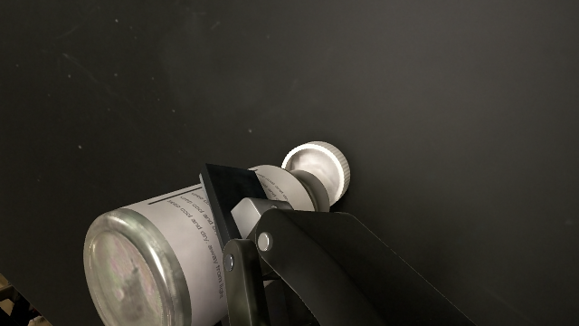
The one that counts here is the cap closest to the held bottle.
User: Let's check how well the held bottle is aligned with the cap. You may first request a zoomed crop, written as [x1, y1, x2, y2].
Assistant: [80, 30, 370, 320]
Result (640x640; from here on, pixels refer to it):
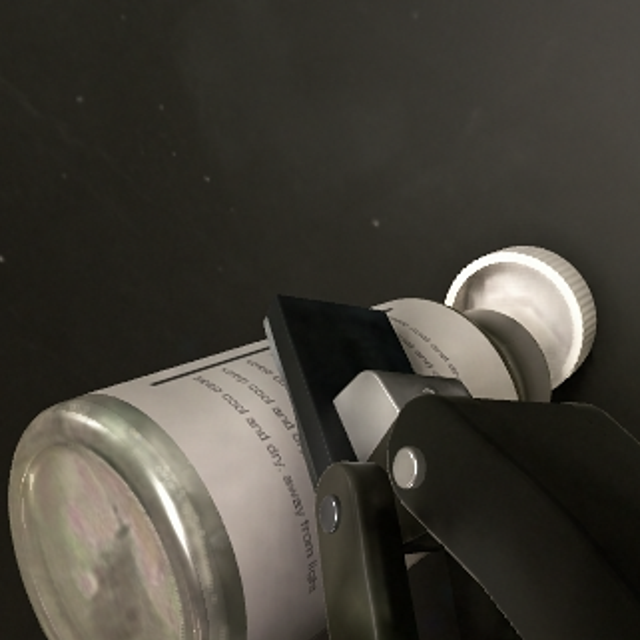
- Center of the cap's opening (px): (510, 326)
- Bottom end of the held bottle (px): (489, 377)
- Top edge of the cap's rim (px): (511, 260)
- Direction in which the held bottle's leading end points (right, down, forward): [0.56, -0.18, 0.81]
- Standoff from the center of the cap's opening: 16.6 mm
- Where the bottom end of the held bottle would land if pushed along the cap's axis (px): (513, 360)
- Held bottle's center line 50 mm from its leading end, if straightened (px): (389, 449)

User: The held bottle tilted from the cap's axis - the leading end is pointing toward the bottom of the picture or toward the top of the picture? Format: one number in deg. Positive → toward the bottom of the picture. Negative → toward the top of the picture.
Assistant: -1

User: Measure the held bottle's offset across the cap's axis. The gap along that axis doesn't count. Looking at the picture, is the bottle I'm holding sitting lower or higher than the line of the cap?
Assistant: lower

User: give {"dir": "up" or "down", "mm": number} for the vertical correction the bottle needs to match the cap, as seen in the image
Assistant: {"dir": "up", "mm": 9.1}

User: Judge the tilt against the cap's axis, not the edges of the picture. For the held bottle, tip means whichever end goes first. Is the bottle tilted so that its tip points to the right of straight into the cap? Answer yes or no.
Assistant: yes
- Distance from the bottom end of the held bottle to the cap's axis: 9.1 mm
